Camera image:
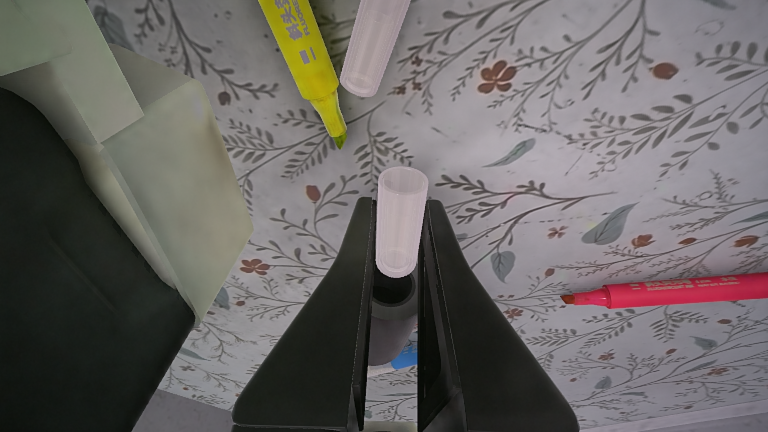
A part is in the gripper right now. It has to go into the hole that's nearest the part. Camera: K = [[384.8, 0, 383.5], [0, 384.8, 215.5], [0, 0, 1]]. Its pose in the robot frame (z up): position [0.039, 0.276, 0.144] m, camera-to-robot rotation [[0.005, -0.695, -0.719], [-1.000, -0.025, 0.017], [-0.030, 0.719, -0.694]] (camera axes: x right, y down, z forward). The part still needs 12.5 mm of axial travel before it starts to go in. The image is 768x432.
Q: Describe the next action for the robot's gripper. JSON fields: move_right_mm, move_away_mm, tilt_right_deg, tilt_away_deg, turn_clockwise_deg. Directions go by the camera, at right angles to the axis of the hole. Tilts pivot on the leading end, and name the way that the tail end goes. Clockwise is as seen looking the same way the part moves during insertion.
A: {"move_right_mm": -0.1, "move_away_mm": -0.2, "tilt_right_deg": 10, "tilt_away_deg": -3, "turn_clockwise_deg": 0}
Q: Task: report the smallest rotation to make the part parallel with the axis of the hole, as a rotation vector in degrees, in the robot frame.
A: [-1, -6, -9]
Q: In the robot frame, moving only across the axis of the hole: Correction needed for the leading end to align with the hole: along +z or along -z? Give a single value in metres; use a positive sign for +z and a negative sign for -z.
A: 0.0002
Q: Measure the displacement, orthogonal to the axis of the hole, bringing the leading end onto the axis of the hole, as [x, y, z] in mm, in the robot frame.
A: [0.0, 0.1, 0.2]
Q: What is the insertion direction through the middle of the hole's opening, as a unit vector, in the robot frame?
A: [-0.98, 0.18, 0.00]
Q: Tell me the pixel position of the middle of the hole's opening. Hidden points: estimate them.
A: (388, 282)
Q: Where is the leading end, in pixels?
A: (395, 262)
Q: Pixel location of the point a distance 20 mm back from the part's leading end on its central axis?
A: (399, 221)
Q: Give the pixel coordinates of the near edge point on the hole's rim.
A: (381, 302)
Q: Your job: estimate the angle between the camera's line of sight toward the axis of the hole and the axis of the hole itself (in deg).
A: 36
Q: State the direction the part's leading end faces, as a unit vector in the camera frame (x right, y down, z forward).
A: [-0.04, 0.76, 0.65]
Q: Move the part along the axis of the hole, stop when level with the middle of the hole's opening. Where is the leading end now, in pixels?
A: (388, 281)
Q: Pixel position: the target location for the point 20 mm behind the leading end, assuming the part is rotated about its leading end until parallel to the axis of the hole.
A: (408, 226)
